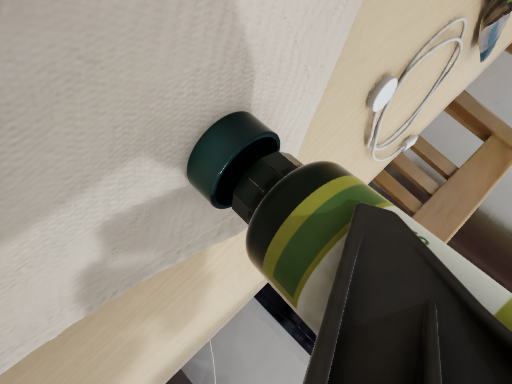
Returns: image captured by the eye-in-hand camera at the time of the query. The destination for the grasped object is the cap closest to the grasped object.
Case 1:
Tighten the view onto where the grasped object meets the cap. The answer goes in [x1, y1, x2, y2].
[190, 70, 420, 300]
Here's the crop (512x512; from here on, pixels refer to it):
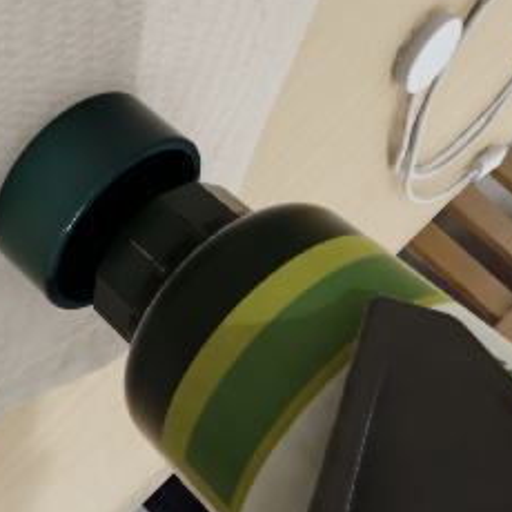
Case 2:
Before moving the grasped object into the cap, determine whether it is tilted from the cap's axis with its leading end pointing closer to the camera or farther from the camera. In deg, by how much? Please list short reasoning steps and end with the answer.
If it were straight, the grasped object would be seen about 68° from end-on
It's seen about 58° from end-on
Its rear end leans 68 - 58 = 10° closer to the camera, so its leading end points farther from the camera
Answer: farther, 10 degrees
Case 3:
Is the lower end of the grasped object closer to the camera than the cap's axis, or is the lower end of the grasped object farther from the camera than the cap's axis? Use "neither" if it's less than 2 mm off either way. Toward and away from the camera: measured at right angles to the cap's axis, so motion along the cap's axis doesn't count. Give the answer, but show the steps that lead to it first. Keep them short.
Leading end at [165, 257], cap at [127, 227]
Gap along the axis ≈ 7.6 mm
Pushed straight in, it lands at [137, 232]
Its miss has a component of 10.6 px farther from the camera
Scale that way ≈ 2.27 px/mm
Offset = 10.6 / 2.27 = 4.7 mm
Answer: farther
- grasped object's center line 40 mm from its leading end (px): [322, 398]
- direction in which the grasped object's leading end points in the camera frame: [-0.62, -0.57, 0.54]
